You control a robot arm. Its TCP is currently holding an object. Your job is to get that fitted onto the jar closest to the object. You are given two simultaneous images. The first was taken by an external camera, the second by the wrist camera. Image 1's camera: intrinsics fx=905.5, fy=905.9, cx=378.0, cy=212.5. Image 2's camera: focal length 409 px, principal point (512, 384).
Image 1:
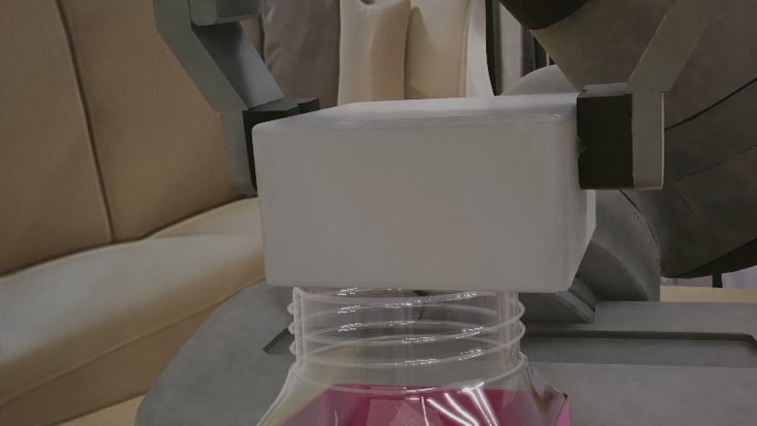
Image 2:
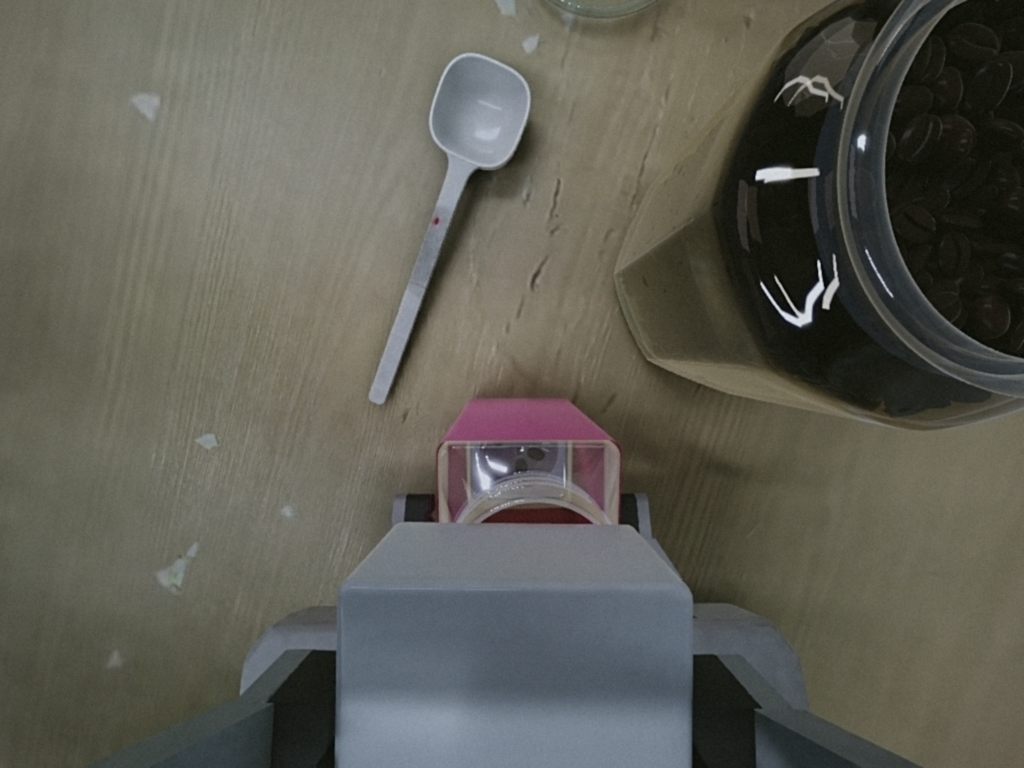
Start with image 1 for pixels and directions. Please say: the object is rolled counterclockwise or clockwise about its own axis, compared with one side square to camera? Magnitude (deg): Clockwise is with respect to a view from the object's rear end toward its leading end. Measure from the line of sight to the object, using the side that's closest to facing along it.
15° clockwise
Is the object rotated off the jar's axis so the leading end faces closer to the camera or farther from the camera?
Farther
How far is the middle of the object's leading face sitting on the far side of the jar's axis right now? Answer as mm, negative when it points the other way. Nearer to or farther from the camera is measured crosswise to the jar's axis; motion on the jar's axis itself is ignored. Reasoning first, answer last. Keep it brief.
Image 1: leading end at (444, 253), jar at (404, 279)
Image 2: leading end at (513, 646), jar at (536, 588)
Let g be the gap along the axis, d the offset away from image 1's camera, and s the offset to the right in image 1
s ≈ 8.2 mm
In image 1 it looks 4.8 mm out along the axis: 0.99 g + 0.15 d = 4.8
In image 2 it looks 11.0 mm out along the axis: 0.53 g + 0.84 d + 0.12 s = 11.0
Solving: g = 3.4 mm, d = 9.8 mm
So: 9.8
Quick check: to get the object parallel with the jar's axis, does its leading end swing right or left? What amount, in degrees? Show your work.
Leading end at (444, 253)
20 mm back along its center line: (439, 155)
If it were straight, that would be at (440, 154)
The difference has a component of 1.2 px left
At about 5.02 px/mm, that's 1.2 / 5.02 = 0.2 mm
Its rear end leans asin(0.2 / 20) = 1° that way, so its leading end points right
So: 1° left
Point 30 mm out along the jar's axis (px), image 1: (397, 122)
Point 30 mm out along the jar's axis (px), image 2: (549, 698)
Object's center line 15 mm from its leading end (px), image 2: (513, 695)
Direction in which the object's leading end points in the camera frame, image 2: [0.00, 0.01, 1.00]
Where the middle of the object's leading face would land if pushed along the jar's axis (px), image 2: (512, 635)
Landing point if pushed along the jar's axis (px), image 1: (445, 270)
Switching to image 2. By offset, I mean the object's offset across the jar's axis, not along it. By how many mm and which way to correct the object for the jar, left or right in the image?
6.1 mm right
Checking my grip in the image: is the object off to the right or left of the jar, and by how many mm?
Left, 6.1 mm
